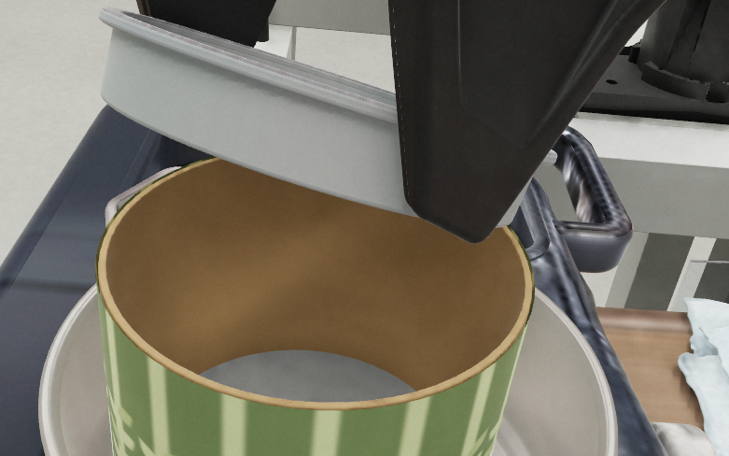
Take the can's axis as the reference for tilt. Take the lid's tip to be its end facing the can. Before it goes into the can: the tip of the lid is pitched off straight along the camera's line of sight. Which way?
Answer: Toward the lens
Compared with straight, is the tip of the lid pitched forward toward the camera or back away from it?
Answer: The tip is pitched forward toward the camera.
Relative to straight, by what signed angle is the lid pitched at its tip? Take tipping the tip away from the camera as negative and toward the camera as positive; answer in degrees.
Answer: +22°
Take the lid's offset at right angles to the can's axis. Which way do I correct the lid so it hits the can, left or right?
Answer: right
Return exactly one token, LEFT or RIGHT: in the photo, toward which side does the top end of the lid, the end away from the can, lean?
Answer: RIGHT
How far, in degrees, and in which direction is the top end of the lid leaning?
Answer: 13° to the right
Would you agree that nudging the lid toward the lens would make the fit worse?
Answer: No
